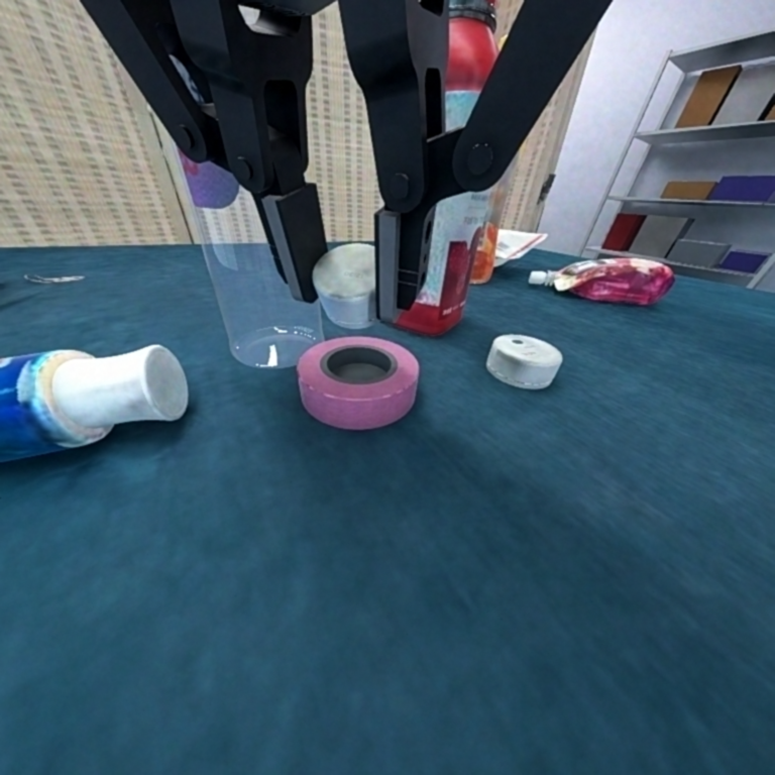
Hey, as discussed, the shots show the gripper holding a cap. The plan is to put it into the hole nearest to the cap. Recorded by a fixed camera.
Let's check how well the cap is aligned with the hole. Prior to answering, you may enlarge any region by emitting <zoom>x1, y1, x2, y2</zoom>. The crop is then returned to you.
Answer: <zoom>240, 220, 440, 420</zoom>
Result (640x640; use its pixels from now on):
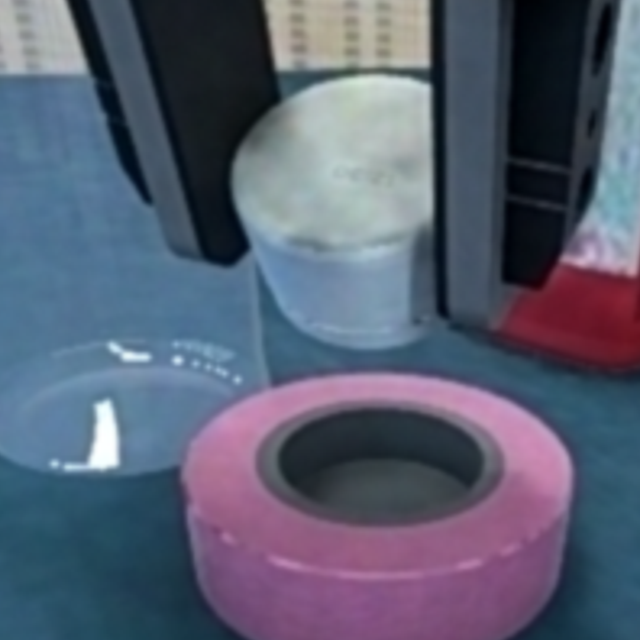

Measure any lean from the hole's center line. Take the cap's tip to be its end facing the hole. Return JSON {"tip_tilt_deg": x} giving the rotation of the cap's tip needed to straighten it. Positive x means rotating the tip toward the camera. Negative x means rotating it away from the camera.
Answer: {"tip_tilt_deg": 28}

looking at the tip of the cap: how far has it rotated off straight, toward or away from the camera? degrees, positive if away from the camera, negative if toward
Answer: +28°

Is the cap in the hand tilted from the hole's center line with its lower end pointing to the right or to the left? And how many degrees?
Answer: 10 deg right

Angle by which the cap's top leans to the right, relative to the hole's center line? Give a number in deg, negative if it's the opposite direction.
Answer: -10

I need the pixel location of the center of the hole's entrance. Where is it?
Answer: (382, 455)

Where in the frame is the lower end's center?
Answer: (381, 260)

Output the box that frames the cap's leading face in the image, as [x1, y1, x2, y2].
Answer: [271, 180, 494, 350]

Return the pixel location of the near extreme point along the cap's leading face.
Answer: (392, 348)

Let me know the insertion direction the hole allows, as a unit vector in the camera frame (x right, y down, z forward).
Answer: [-0.06, 0.81, 0.59]

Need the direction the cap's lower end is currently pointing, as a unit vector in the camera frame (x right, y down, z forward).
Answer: [0.08, 0.44, 0.90]

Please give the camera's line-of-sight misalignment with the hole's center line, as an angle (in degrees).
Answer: 59

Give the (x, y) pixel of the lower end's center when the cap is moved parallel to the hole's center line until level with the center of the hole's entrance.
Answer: (381, 454)
